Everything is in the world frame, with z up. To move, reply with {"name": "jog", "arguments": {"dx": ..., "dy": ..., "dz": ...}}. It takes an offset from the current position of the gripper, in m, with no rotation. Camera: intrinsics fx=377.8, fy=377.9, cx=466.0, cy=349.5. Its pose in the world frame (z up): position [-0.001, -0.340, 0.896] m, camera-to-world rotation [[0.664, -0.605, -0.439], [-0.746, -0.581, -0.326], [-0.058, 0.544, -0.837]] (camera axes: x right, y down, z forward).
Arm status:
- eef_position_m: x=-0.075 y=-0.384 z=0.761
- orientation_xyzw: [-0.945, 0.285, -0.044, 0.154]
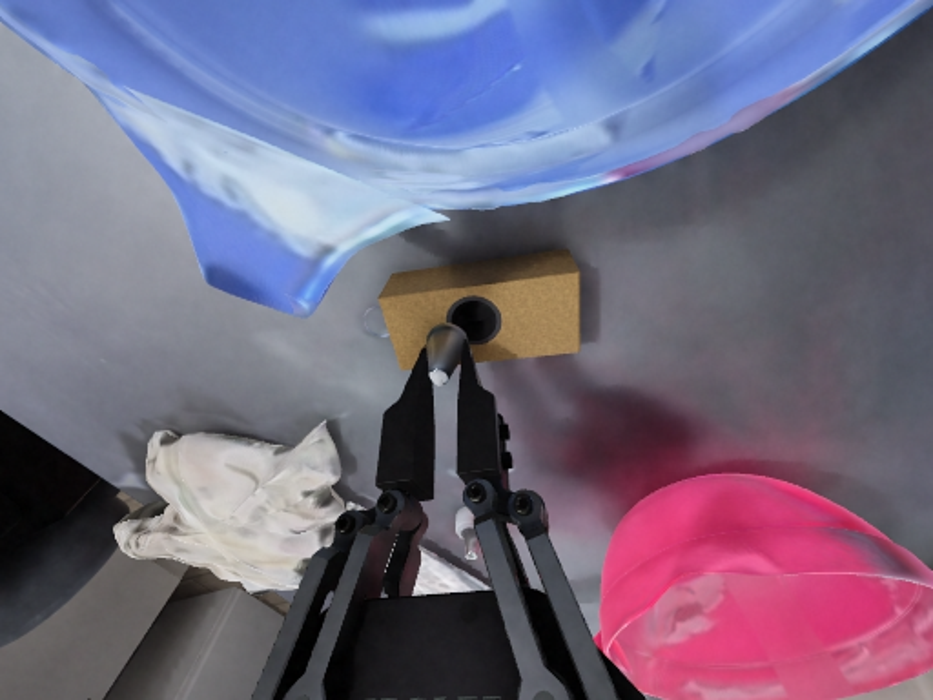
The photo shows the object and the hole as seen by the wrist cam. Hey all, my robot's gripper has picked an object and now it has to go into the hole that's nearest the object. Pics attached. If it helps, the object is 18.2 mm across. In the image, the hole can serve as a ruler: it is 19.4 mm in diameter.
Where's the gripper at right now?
x=-0.075 y=-0.384 z=0.761
